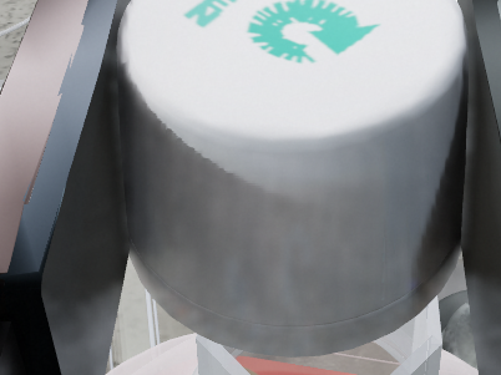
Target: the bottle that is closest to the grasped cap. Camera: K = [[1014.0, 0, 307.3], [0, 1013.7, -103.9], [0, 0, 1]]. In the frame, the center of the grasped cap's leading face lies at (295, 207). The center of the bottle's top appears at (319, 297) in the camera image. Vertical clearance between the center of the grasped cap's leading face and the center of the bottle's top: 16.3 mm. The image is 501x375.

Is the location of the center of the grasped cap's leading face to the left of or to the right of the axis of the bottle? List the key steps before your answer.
Leading end at (295, 207), bottle at (319, 297)
Gap along the axis ≈ 16.3 mm
Pushed straight on, it lands at (294, 314)
Its miss has a component of 24.6 px left
Scale that way ≈ 9.43 px/mm
Offset = 24.6 / 9.43 = 2.6 mm
So: Left
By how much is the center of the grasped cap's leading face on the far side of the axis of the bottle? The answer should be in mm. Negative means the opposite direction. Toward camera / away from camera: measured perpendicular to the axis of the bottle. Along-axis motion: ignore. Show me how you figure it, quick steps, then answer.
Leading end at (295, 207), bottle at (319, 297)
Gap along the axis ≈ 16.3 mm
Pushed straight on, it lands at (294, 314)
Its miss has a component of 17.2 px to the near side
Scale that way ≈ 8.18 px/mm
Offset = 17.2 / 8.18 = 2.1 mm
So: -2.1
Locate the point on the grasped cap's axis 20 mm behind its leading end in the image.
(292, 46)
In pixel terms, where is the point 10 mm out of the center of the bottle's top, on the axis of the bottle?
(321, 234)
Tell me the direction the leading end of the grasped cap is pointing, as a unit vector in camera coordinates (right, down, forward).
[0.00, 0.86, 0.52]
